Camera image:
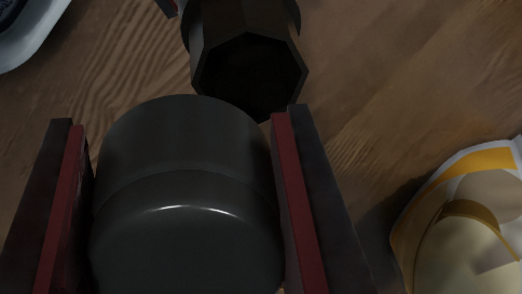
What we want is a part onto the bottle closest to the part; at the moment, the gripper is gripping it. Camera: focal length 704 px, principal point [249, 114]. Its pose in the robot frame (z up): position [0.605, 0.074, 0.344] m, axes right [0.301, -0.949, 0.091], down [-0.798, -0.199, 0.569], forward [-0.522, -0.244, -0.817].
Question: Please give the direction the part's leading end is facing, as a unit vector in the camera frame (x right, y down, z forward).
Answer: [-0.08, -0.57, 0.82]
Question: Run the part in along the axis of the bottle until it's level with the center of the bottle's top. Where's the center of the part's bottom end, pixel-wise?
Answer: [183, 78]
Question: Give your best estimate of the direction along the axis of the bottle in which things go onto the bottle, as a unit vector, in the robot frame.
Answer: [0.00, 0.00, -1.00]
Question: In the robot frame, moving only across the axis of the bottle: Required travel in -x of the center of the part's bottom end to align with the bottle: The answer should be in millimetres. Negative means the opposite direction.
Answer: -3.5
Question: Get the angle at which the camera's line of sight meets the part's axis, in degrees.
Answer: 39°
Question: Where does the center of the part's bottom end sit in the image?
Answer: [185, 166]
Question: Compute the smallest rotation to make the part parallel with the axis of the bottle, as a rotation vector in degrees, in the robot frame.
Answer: [1, 0, 0]
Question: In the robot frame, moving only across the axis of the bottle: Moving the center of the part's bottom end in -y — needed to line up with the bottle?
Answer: Yes
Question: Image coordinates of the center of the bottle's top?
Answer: [250, 78]
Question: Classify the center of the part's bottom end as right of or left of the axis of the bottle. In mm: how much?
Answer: Left, 14.4 mm
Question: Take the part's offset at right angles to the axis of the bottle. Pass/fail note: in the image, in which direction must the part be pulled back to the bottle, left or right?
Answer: Right
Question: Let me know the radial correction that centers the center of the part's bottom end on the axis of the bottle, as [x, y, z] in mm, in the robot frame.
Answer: [3.5, -14.1, 0.0]
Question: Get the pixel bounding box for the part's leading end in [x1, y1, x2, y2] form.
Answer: [98, 94, 271, 229]
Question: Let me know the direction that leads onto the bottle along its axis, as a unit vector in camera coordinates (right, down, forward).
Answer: [-0.09, -0.57, 0.82]
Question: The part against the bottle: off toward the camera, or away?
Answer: toward the camera
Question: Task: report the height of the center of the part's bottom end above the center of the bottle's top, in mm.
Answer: 30.2 mm
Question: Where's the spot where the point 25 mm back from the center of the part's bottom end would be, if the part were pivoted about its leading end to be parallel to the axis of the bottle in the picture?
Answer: [188, 270]
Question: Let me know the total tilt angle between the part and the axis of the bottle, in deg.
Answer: 1°
